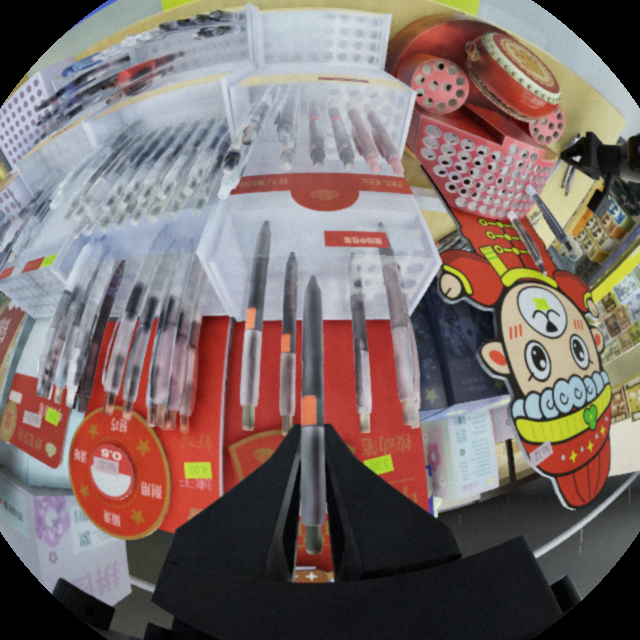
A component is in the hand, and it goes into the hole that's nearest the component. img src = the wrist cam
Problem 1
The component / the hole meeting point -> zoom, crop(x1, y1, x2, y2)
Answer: crop(250, 230, 360, 340)
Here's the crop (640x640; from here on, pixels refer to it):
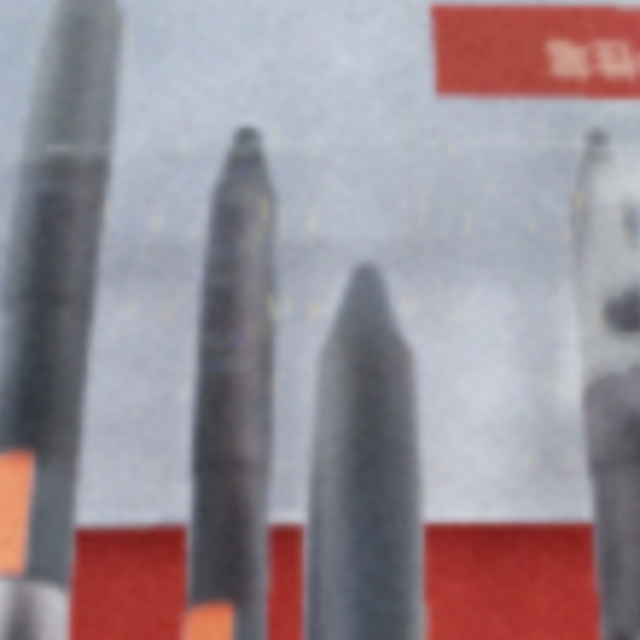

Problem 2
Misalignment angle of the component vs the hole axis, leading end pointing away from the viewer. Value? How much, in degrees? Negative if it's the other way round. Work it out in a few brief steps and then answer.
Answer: If it were straight, the component would be seen about 51° from end-on
It's seen about 44° from end-on
Its rear end leans 51 - 44 = 7° toward the viewer, so its leading end points away from the viewer
Final answer: 7

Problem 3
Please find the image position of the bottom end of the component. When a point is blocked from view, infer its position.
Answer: x=365, y=270

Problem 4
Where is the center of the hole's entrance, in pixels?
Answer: x=366, y=220

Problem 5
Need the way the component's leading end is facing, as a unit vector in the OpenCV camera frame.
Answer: [-0.01, -0.80, 0.59]

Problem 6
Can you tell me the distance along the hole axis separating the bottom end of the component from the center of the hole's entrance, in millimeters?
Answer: 9.1

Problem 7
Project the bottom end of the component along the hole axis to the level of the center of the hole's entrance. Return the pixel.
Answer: x=364, y=205

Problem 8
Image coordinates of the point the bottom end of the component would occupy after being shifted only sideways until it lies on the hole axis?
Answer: x=367, y=285

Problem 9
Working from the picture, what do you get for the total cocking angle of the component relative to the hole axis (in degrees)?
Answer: 7
